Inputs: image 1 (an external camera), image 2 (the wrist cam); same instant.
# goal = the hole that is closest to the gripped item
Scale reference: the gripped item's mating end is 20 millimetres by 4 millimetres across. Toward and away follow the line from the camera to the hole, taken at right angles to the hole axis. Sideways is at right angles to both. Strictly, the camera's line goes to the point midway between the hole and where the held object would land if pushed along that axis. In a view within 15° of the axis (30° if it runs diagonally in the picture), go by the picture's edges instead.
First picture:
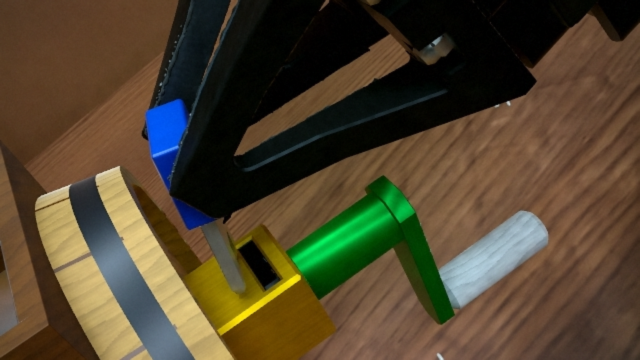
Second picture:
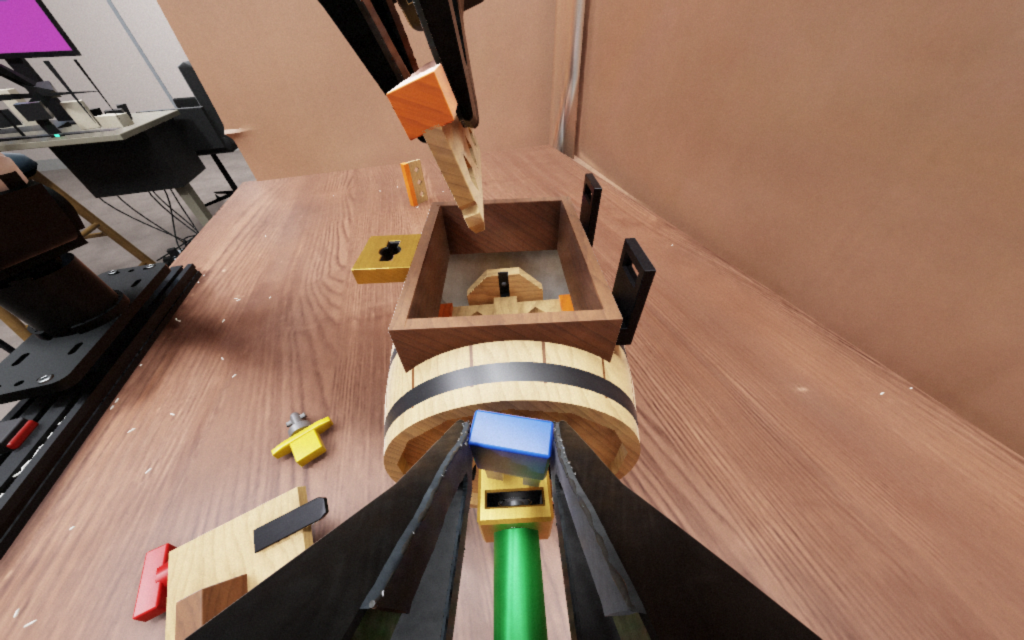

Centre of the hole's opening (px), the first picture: (257,262)
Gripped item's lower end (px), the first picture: (236,271)
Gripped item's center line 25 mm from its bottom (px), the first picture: (204,205)
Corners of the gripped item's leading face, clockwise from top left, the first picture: (226,252), (235,248), (247,293), (236,297)
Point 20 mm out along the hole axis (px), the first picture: (225,215)
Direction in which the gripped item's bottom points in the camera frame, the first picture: [0.25, 0.75, 0.61]
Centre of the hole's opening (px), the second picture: (514,497)
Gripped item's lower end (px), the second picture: (513,478)
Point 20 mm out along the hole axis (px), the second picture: (513,477)
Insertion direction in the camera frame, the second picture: [0.03, 0.73, 0.68]
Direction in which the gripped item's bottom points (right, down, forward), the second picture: [0.02, 0.63, 0.77]
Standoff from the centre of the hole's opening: 0.0015 m
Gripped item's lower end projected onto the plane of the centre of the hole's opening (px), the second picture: (513,480)
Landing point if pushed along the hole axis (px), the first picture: (238,275)
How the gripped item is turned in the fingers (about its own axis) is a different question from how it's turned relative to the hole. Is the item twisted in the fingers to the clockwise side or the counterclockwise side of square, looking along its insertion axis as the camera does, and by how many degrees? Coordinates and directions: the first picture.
the clockwise side, 9 degrees
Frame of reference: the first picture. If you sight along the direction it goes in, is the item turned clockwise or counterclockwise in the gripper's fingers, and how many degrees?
Clockwise, 9 degrees
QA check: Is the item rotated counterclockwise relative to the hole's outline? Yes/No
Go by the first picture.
No
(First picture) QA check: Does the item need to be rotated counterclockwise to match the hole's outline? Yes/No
Yes
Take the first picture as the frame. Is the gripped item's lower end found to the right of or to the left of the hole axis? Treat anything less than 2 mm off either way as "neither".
Left
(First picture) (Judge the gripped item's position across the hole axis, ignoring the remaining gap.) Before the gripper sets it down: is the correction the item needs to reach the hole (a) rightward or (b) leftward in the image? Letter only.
a
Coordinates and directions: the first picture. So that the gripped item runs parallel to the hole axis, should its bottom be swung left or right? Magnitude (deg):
Right, 8°
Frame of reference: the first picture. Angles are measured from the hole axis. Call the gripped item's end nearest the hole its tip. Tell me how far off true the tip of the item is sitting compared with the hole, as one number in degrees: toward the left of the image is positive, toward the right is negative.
8°
